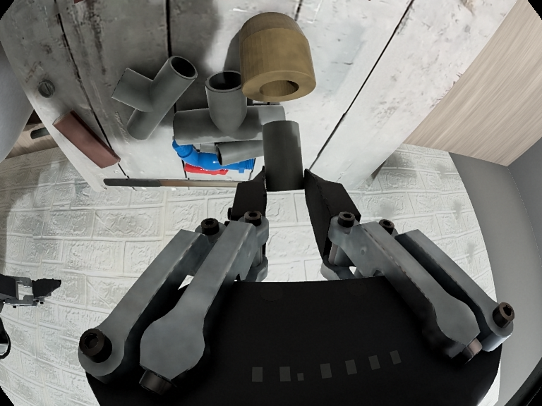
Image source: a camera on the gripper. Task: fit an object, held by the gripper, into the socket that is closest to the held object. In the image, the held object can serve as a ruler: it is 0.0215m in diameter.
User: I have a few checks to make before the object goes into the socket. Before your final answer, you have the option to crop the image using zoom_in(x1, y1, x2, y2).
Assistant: zoom_in(170, 60, 370, 260)
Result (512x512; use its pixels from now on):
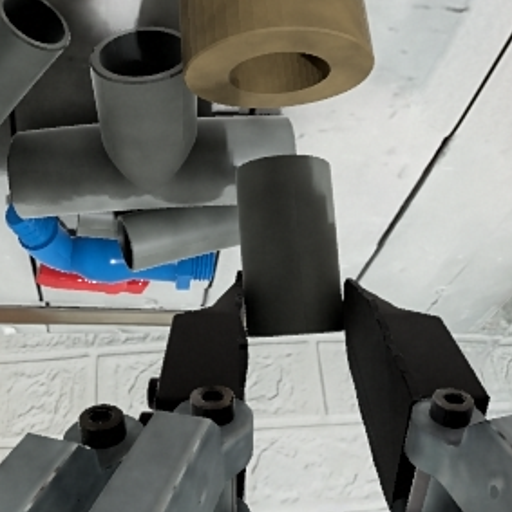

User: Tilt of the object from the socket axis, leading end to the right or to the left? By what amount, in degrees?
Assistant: Right, 1 degree
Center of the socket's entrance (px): (279, 74)
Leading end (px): (282, 168)
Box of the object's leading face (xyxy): [234, 153, 329, 180]
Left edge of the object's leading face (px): (235, 172)
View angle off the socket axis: 65 degrees
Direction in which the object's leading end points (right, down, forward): [-0.07, -1.00, -0.06]
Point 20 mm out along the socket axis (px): (287, 151)

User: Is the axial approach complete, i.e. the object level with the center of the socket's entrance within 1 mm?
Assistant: No
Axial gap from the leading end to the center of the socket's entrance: 24.0 mm
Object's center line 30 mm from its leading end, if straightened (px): (294, 298)
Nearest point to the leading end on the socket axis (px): (289, 168)
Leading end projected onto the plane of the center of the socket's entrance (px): (272, 73)
